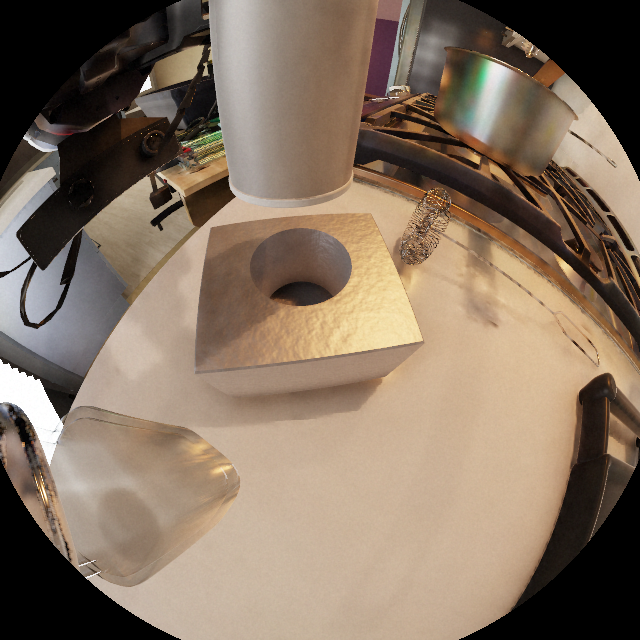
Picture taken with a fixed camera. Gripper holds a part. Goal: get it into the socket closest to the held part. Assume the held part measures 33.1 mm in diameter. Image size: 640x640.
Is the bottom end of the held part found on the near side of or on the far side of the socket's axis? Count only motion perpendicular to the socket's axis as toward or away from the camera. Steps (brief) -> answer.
Lower end at (290, 175), socket at (300, 261)
Gap along the axis ≈ 30.8 mm
Pushed straight in, it lands at (293, 251)
Its miss has a component of 10.3 px to the far side
Scale that way ≈ 2.07 px/mm
Offset = 10.3 / 2.07 = 5.0 mm
Answer: far side
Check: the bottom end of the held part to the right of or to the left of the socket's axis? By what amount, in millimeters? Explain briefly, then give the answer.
Lower end at (290, 175), socket at (300, 261)
Gap along the axis ≈ 30.8 mm
Pushed straight in, it lands at (293, 251)
Its miss has a component of 7.1 px left
Scale that way ≈ 2.85 px/mm
Offset = 7.1 / 2.85 = 2.5 mm
Answer: left, 2.5 mm
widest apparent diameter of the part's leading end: 122 px
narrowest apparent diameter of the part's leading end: 56 px
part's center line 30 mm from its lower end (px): (290, 65)
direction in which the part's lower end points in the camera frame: [-0.05, 0.47, 0.88]
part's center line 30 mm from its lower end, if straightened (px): (290, 65)
